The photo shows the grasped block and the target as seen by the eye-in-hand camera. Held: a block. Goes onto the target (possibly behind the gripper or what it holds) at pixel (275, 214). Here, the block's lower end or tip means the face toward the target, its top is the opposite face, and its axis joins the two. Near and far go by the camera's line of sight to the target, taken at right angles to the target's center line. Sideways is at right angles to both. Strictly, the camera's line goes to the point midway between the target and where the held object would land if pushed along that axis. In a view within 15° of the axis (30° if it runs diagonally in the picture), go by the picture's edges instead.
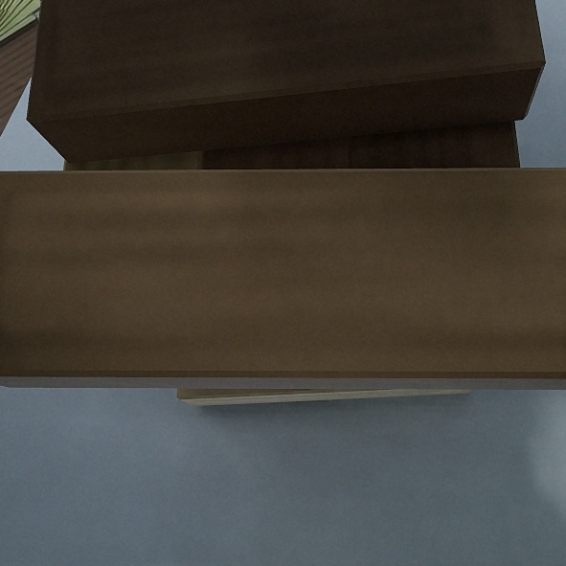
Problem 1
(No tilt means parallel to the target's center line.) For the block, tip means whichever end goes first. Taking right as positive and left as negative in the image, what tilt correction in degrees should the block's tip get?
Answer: 7°
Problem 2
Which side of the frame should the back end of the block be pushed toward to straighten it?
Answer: Left
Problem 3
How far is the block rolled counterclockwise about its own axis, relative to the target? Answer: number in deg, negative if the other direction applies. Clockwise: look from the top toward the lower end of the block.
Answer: -1
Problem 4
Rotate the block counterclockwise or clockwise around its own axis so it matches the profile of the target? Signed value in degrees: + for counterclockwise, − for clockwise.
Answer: 1
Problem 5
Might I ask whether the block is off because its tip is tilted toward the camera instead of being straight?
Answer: No
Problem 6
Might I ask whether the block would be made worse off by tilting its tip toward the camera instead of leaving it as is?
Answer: No
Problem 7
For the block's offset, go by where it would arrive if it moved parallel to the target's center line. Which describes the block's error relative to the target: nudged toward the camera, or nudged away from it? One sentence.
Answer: It's nudged toward the camera.
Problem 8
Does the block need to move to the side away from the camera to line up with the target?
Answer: Yes
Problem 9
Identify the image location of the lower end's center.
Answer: (290, 296)
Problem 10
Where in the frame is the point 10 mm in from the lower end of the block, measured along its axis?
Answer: (291, 275)
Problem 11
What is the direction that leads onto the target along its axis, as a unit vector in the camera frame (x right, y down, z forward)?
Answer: [0.18, 0.32, 0.93]
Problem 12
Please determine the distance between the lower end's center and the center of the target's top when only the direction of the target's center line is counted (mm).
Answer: 8
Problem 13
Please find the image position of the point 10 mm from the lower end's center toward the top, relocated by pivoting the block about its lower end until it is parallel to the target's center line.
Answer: (277, 270)
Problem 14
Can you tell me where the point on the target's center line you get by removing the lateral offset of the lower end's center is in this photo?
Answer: (265, 191)
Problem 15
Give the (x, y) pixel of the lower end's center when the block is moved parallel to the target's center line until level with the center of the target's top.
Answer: (298, 312)
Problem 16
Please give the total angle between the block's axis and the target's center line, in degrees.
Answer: 9
